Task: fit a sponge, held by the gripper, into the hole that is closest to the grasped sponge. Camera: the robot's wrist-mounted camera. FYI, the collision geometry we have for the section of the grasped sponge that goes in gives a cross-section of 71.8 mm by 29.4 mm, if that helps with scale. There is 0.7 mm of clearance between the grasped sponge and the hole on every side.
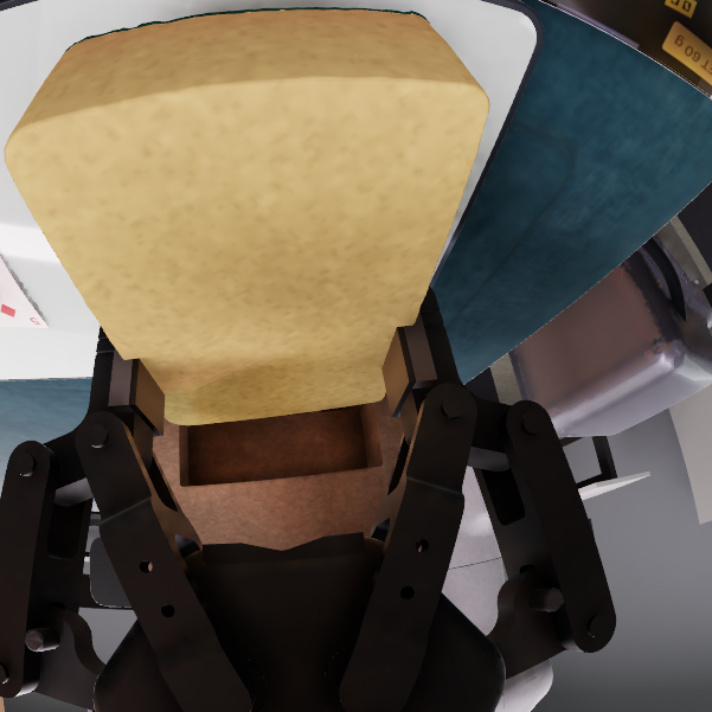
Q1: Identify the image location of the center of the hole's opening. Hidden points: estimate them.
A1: x=280, y=436

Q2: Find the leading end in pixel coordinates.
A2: x=275, y=376

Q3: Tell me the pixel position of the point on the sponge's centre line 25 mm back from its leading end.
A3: x=271, y=339

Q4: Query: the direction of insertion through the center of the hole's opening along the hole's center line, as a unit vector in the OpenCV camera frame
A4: [-0.08, 0.48, 0.87]

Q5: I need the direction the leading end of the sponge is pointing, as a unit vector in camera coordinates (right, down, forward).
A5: [0.00, 0.46, 0.89]

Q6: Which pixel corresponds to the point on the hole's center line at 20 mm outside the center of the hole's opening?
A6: x=283, y=416

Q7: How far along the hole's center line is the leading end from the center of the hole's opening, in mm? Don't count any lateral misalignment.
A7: 16 mm

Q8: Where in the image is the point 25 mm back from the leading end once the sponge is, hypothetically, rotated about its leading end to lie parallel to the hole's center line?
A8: x=278, y=338

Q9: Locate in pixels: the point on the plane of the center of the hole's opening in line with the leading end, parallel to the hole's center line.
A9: x=273, y=394

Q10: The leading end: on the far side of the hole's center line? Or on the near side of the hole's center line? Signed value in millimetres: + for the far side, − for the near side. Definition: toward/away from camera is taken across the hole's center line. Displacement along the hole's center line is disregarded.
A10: +16

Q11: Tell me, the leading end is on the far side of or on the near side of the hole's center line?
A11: Far side

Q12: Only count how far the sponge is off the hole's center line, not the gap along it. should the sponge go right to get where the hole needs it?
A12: yes

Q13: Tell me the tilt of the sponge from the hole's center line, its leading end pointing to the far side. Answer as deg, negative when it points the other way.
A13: +1.4

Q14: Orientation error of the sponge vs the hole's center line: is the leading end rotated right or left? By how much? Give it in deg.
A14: 4.5° right

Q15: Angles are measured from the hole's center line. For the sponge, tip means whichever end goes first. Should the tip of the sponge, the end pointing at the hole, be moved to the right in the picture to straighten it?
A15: No
